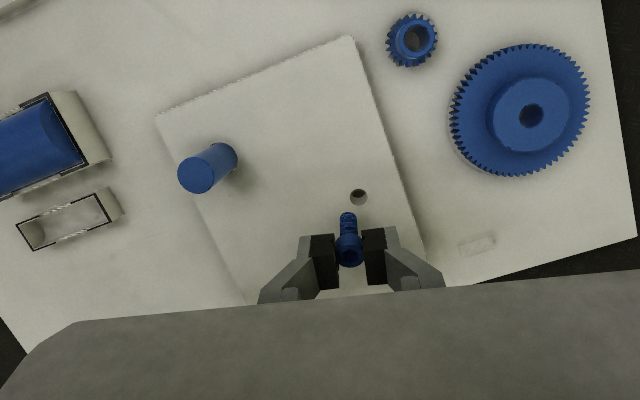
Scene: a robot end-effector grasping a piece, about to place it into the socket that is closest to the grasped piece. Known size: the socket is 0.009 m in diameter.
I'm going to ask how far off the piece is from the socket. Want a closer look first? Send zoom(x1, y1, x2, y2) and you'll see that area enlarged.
zoom(300, 180, 400, 280)
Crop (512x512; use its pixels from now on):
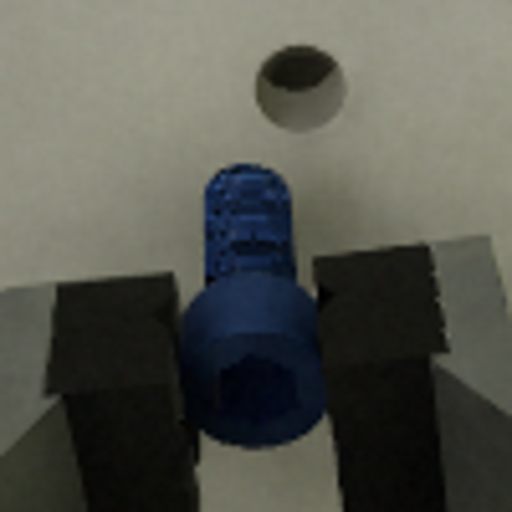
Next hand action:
Swing the piece's rear end 13.7° closer to the camera, pivoting on its leading end. Shift the piece 5.9 mm right and 4.8 mm closer to the camera. Then slide it straight in.
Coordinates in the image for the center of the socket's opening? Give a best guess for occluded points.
[300, 89]
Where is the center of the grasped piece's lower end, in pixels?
[247, 196]
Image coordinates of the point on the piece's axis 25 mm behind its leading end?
[254, 368]
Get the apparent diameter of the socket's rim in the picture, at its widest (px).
90 px
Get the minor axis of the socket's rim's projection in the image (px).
85 px
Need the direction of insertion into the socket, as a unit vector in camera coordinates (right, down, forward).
[0.06, -0.31, 0.95]
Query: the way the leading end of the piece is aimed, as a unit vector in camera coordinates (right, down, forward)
[0.04, -0.52, 0.85]
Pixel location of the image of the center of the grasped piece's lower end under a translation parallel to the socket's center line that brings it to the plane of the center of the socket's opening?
[245, 138]
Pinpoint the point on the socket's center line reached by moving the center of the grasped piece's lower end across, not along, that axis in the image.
[307, 143]
